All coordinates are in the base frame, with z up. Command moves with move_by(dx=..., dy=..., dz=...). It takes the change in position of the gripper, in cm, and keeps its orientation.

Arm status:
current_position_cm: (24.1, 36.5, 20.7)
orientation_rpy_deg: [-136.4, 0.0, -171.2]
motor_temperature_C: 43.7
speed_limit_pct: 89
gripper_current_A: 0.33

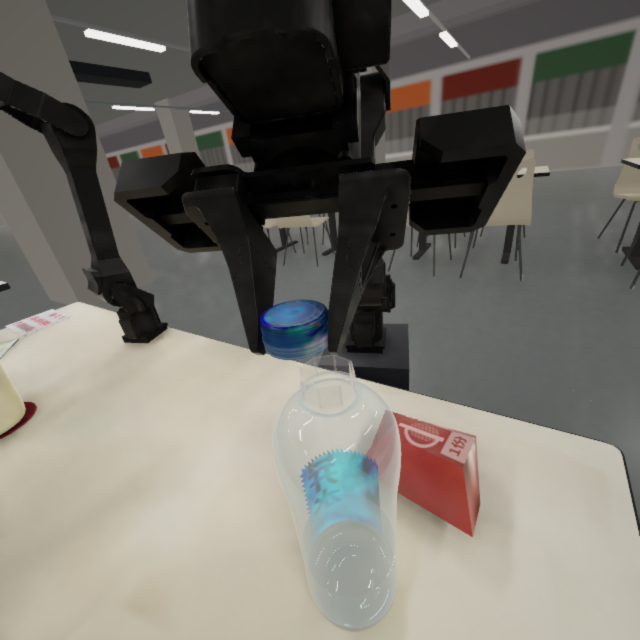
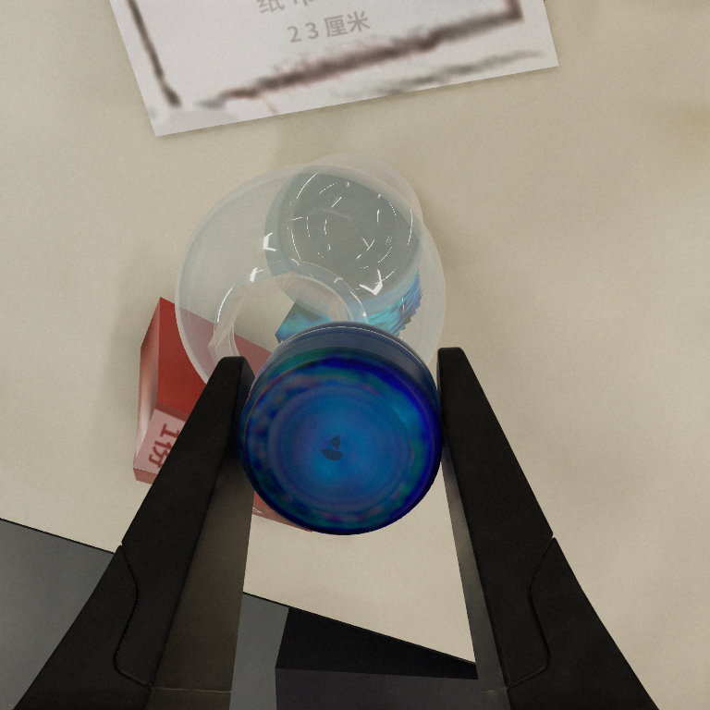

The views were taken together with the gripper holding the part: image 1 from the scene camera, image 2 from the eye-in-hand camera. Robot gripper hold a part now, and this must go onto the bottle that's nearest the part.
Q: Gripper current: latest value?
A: 0.33 A
